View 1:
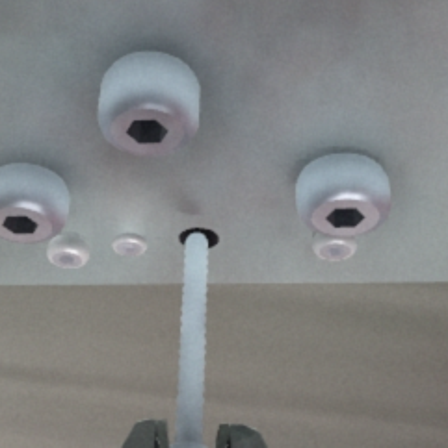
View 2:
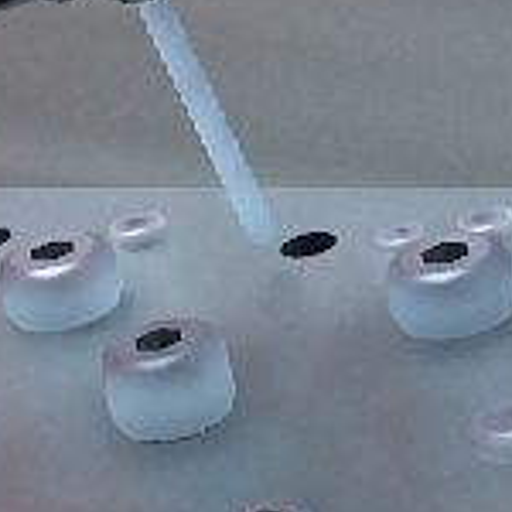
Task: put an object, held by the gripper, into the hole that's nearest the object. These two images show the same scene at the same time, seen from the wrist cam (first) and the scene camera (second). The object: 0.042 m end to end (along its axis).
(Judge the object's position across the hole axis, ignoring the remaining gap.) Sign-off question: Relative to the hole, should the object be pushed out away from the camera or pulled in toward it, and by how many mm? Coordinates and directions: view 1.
Out away from the camera, 7.6 mm

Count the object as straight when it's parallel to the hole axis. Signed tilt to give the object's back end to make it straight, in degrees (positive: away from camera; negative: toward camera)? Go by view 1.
+18°
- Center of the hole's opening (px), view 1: (198, 238)
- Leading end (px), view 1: (196, 239)
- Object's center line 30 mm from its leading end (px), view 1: (189, 409)
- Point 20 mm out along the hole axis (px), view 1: (195, 362)
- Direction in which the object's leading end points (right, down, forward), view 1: [0.06, -0.51, 0.86]
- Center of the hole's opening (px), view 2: (308, 245)
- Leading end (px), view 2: (264, 234)
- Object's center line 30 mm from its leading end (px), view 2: (157, 13)
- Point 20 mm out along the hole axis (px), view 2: (270, 70)
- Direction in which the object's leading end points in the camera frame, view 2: [0.36, 0.73, 0.58]
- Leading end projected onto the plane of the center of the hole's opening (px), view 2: (274, 278)
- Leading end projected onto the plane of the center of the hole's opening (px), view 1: (197, 210)

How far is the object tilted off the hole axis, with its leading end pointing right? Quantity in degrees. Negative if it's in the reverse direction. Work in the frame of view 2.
10

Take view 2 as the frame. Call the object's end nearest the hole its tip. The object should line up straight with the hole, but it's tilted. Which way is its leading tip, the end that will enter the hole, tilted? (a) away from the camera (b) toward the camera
a

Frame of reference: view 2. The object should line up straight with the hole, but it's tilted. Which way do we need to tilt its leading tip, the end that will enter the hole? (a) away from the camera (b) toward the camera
b
